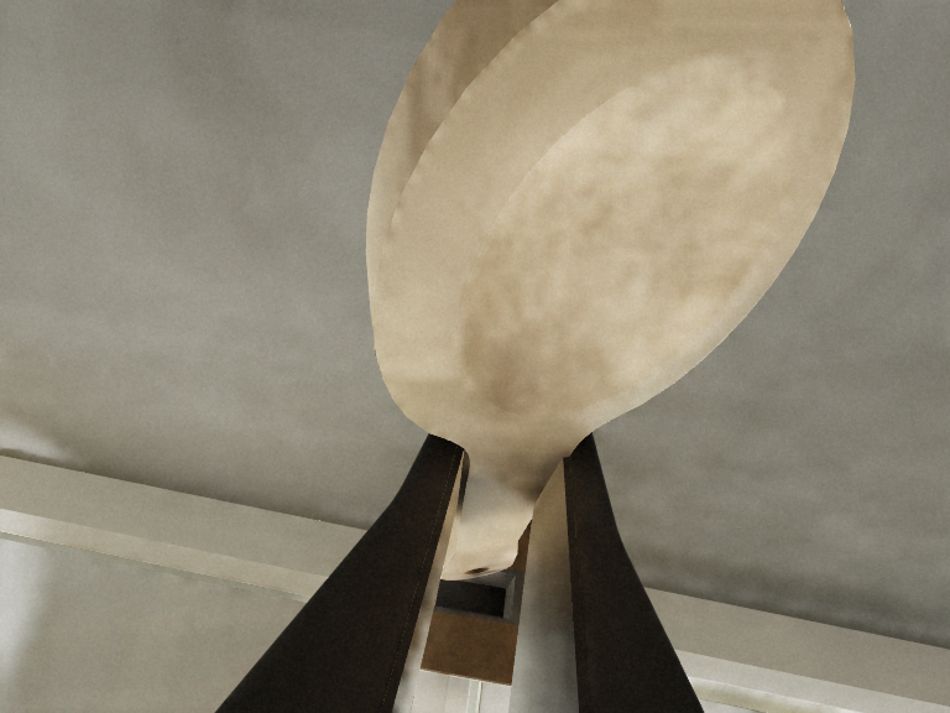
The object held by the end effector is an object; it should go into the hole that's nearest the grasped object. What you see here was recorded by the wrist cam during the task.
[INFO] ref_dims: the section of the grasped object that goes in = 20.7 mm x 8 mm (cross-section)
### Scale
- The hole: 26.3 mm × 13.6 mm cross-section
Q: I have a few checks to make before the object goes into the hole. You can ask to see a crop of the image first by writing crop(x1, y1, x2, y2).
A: crop(400, 490, 590, 680)
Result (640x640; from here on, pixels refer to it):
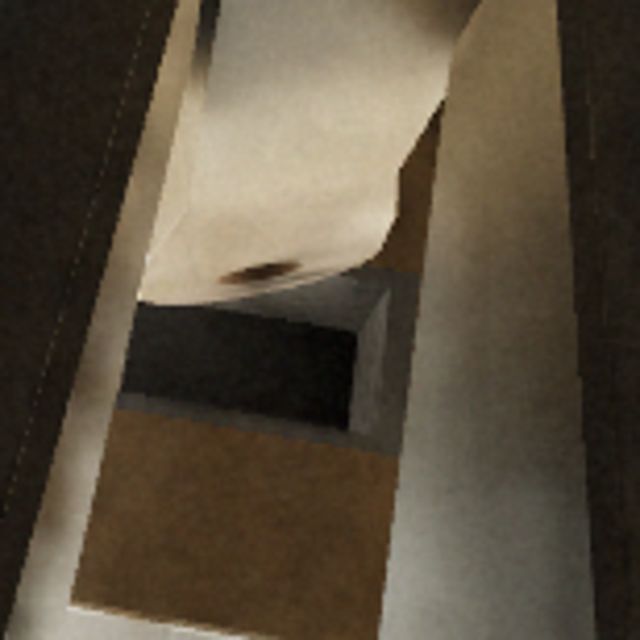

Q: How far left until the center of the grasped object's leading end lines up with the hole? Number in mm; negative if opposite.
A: -1.9

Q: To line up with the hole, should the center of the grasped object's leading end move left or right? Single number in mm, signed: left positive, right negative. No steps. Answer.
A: -1.9

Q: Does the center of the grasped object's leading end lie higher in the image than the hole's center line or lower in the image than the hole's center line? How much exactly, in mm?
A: 4.0 mm higher

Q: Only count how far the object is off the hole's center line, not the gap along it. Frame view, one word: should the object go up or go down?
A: down

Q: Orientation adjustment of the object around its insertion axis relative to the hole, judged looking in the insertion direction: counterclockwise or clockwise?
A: clockwise

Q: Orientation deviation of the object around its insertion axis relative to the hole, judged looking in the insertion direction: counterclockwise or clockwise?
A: counterclockwise

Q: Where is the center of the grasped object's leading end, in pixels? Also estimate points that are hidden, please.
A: (243, 248)

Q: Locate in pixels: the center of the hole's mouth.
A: (252, 335)

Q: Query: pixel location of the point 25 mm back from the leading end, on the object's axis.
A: (264, 181)

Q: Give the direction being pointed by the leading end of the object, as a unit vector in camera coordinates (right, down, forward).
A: [-0.07, 0.56, 0.83]

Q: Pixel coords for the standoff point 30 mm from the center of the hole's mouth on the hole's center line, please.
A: (270, 279)

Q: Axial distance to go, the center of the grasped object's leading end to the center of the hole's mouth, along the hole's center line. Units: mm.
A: Can't tell exactly from nearly end-on: roughly 13 to 32 mm. A look from the side would settle it.

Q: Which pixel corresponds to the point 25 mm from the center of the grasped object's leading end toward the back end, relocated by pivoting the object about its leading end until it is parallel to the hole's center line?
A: (259, 182)

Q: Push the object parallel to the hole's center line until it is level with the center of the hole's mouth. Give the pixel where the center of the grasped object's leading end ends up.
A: (233, 291)
